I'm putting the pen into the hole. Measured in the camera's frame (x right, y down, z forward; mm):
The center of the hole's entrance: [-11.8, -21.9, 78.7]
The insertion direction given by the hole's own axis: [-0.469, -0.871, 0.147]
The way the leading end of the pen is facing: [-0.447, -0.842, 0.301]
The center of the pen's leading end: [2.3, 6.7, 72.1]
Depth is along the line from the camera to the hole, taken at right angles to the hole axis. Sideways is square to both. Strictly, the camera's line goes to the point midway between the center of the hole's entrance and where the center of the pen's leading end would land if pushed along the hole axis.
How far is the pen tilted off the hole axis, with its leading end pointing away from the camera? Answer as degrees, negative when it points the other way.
+9
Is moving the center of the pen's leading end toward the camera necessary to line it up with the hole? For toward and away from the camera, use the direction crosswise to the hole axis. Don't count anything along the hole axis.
No
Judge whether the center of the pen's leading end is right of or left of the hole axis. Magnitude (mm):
1.1 mm left
